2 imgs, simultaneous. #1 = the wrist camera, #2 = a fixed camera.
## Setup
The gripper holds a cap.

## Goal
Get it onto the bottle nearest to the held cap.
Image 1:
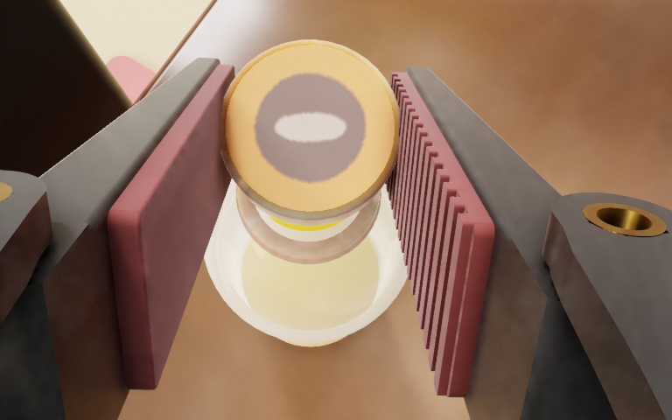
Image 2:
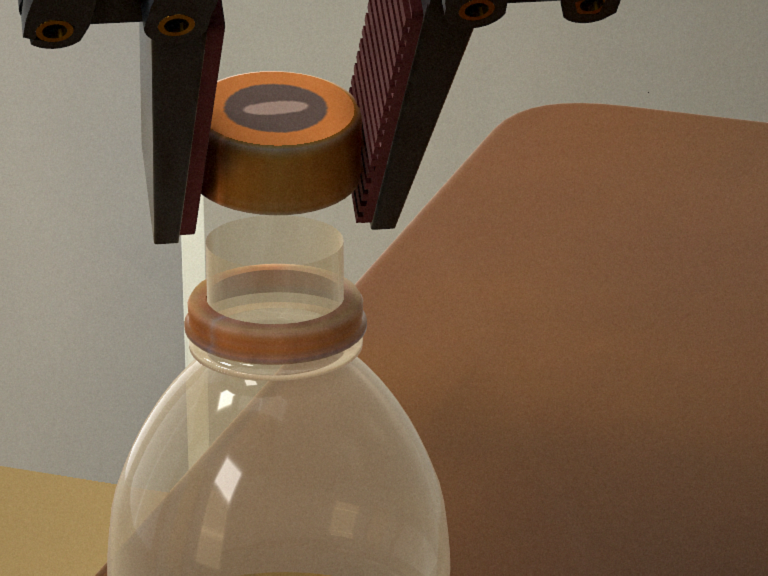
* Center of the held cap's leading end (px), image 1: x=310, y=142
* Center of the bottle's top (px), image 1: x=308, y=186
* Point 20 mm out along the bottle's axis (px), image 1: x=308, y=158
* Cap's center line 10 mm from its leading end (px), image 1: x=310, y=131
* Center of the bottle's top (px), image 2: x=275, y=296
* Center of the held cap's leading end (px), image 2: x=274, y=172
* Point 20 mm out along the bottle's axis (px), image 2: x=274, y=197
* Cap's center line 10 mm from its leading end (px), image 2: x=275, y=125
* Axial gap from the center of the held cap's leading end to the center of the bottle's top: 24.4 mm
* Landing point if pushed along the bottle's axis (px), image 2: x=275, y=292
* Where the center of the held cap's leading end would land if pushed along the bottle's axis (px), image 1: x=310, y=178
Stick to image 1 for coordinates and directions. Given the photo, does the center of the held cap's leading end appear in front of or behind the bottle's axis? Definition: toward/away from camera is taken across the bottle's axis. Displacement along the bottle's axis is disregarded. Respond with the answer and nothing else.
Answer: Behind
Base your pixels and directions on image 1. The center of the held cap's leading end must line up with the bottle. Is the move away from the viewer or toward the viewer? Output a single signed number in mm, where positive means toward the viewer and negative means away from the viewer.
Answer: +1.9
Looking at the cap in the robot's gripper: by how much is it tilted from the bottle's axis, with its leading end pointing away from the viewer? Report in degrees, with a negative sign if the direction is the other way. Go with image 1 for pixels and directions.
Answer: +9
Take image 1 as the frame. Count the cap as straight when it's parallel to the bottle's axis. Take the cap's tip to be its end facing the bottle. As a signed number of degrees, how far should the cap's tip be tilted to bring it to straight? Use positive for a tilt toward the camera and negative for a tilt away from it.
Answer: +9°
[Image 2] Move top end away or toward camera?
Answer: away
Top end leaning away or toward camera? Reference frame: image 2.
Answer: toward
